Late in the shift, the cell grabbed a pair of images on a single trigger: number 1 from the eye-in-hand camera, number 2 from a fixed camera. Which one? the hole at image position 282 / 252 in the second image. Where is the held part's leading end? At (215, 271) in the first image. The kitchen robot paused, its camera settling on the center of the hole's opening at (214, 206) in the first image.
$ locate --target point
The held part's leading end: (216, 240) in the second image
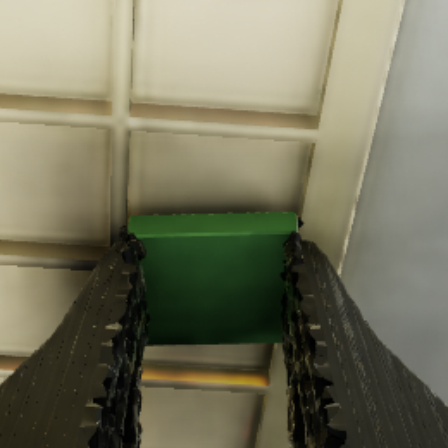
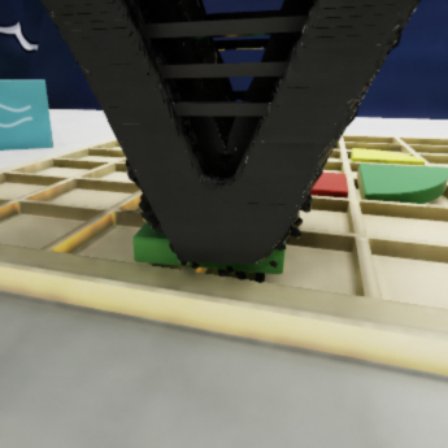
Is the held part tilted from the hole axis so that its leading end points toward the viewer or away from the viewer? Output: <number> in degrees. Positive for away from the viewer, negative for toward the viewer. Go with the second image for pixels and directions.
1.3
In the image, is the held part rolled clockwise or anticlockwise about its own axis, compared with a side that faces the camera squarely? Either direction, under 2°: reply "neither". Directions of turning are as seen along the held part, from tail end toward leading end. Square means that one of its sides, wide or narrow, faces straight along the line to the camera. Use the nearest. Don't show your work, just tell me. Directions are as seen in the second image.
clockwise
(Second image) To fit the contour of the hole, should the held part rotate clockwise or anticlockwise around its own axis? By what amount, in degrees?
clockwise, 6.1°
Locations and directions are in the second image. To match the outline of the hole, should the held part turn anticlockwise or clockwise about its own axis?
clockwise
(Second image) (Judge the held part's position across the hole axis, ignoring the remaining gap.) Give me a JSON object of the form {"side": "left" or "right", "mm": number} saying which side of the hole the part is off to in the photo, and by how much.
{"side": "left", "mm": 12.9}
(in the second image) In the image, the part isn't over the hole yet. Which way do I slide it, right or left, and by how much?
Right, 12.9 mm
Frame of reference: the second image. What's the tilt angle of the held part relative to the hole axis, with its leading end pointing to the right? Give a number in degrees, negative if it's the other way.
0.4
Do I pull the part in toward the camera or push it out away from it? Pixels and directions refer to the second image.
Pull it in toward the camera, 0.9 mm.
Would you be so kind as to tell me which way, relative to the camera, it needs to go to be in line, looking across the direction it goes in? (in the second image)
Toward the camera
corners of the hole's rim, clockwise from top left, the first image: (127, 128), (316, 142), (292, 274), (123, 262)
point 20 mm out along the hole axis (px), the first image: (211, 300)
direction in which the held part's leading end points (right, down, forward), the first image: [0.00, -0.73, 0.68]
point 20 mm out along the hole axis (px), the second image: (293, 146)
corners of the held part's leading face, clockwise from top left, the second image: (168, 215), (283, 222), (283, 275), (132, 262)
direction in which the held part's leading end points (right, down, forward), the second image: [0.02, 0.92, 0.40]
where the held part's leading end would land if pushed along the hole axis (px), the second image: (215, 246)
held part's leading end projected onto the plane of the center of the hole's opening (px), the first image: (215, 265)
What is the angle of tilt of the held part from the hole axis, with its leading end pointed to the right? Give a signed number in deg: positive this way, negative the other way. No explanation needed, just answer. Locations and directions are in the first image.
-1.3
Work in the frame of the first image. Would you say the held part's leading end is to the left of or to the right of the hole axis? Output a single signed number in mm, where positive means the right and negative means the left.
0.4
